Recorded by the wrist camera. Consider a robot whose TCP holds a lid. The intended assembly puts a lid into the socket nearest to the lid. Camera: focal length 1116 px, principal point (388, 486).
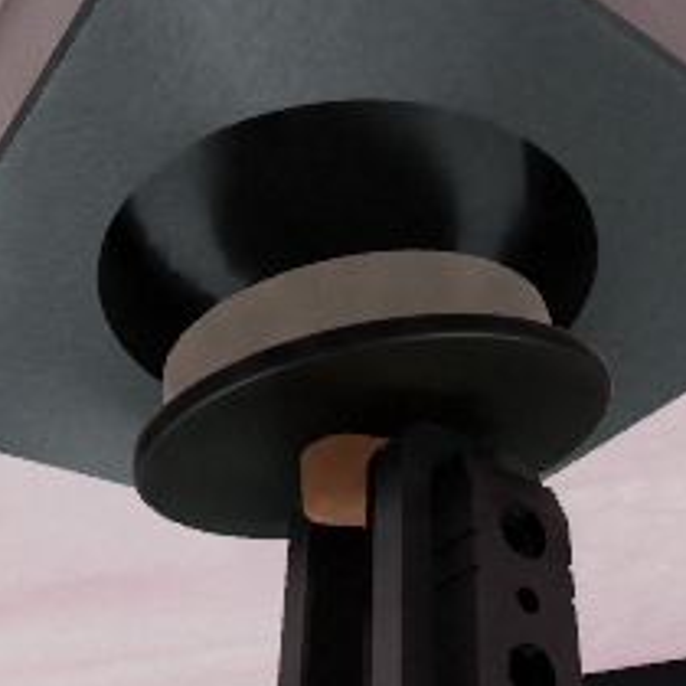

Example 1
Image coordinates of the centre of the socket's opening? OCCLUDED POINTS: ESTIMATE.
(351, 294)
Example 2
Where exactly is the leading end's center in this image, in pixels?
(357, 357)
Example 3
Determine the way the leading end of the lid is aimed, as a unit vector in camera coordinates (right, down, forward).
[-0.19, -0.92, 0.35]
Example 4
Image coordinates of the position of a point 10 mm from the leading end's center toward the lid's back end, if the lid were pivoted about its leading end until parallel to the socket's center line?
(363, 424)
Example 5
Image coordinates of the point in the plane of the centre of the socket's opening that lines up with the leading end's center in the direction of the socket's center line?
(354, 329)
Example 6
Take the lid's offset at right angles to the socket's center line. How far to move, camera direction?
7.0 mm toward the camera.
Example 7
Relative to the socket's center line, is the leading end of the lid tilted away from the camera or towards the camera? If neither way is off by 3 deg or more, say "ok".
towards
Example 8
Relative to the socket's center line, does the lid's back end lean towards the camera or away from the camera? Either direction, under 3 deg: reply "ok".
away
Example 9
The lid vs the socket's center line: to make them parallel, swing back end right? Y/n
no
